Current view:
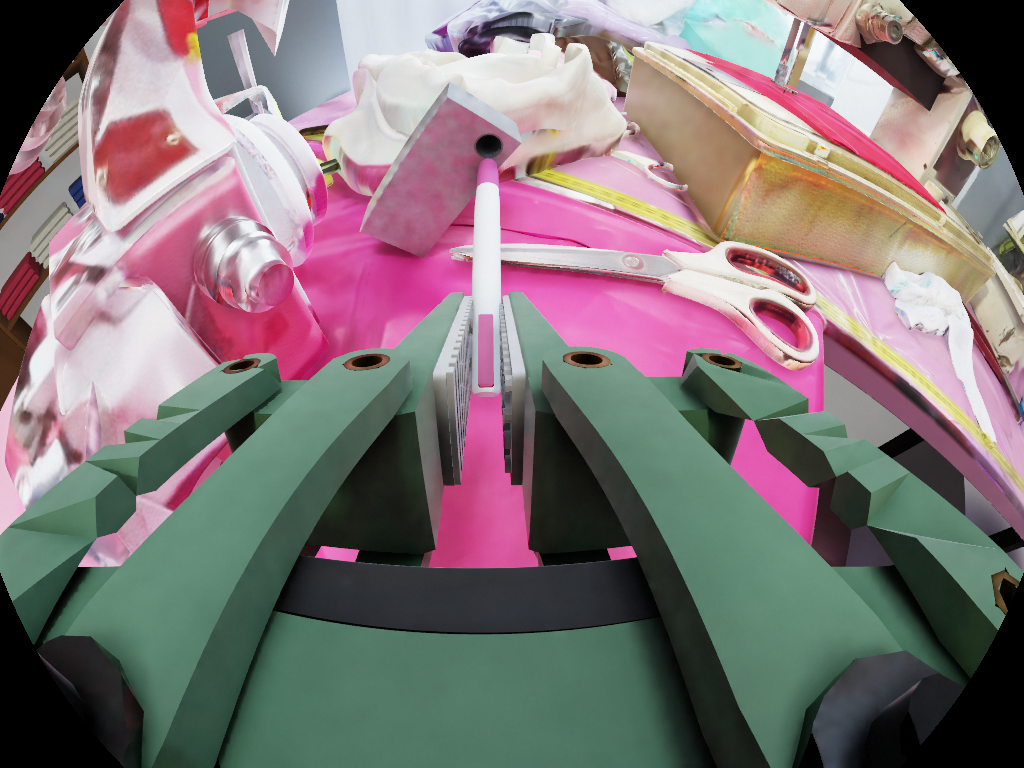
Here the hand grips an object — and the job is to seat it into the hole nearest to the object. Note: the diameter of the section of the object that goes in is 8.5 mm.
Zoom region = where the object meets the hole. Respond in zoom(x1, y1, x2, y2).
zoom(420, 100, 540, 220)
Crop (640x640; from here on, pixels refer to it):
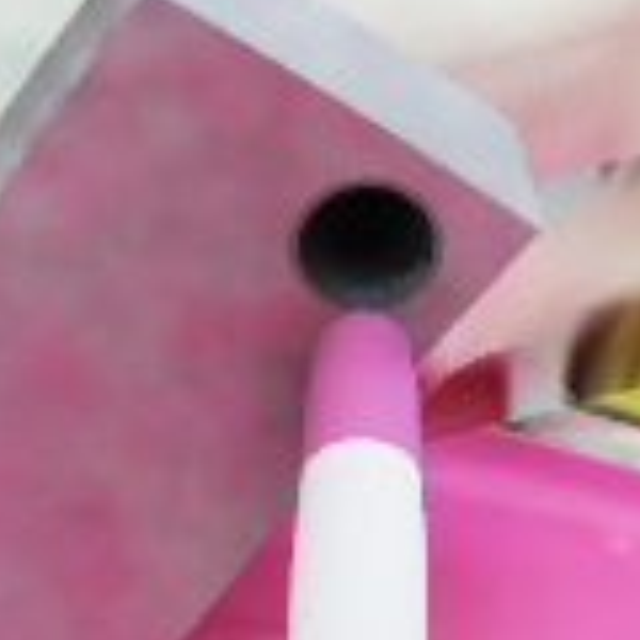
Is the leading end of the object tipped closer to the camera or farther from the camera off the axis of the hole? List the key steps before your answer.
If it were straight, the object would be seen about 27° from end-on
It's seen about 41° from end-on
Its rear end leans 41 - 27 = 14° farther from the camera, so its leading end points closer to the camera
=> closer
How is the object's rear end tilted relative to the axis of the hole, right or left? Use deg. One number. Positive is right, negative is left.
-5
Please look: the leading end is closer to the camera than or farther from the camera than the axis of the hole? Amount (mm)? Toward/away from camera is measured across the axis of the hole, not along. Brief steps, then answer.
Leading end at [363, 330], hole at [366, 245]
Gap along the axis ≈ 0.6 mm
Pushed straight in, it lands at [363, 326]
Its miss has a component of 80.2 px farther from the camera
Scale that way ≈ 11.3 px/mm
Offset = 80.2 / 11.3 = 7.1 mm
=> farther, 7.1 mm
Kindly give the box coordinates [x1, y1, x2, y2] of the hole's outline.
[297, 186, 435, 303]
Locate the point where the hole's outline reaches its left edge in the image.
[297, 253]
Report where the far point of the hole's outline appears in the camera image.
[372, 303]
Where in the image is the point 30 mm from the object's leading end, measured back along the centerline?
[358, 613]
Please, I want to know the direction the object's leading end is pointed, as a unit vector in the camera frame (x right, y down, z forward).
[-0.02, -0.96, 0.26]
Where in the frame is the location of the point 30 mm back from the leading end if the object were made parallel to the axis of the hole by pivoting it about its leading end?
[384, 532]
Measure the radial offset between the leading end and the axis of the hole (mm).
7.2 mm
